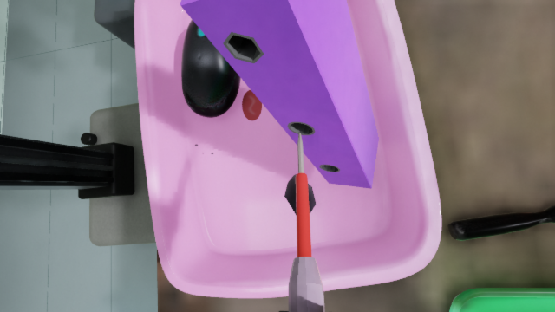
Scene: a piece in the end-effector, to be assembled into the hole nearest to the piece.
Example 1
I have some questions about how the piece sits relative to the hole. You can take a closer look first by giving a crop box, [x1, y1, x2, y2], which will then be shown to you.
[250, 100, 350, 200]
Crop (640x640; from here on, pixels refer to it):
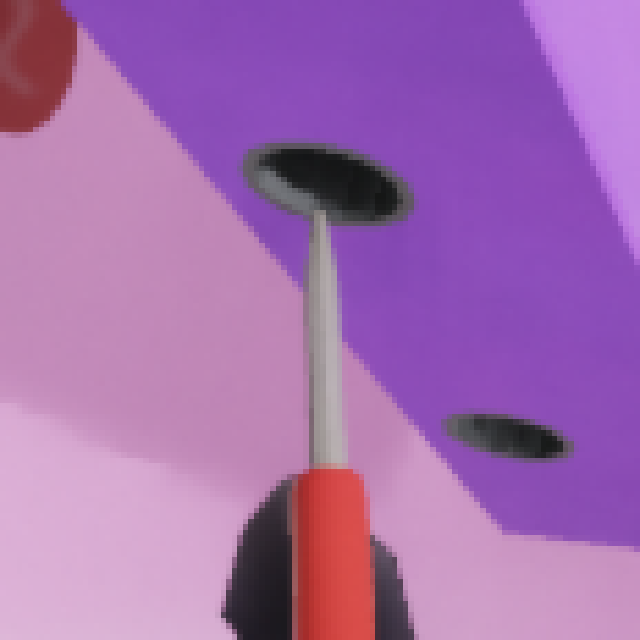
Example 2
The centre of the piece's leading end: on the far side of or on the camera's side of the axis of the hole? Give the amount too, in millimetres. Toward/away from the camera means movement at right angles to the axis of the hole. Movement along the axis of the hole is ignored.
3 mm to the far side
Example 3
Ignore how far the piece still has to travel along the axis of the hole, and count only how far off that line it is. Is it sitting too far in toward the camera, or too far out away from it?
Too far out away from it
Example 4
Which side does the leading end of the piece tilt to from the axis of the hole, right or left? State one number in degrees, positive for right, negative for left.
-13
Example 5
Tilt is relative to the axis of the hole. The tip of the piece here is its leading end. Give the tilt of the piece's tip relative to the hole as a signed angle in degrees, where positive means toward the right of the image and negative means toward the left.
-13°
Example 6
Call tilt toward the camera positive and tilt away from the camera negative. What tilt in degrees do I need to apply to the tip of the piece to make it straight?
+16°
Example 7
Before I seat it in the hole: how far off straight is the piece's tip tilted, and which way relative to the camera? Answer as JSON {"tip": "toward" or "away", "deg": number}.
{"tip": "away", "deg": 16}
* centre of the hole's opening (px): (327, 186)
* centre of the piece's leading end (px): (318, 214)
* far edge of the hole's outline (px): (319, 217)
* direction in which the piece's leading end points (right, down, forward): [0.02, -0.82, 0.57]
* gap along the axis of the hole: 1 mm
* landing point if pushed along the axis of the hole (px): (320, 204)
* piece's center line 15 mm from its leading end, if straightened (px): (268, 410)
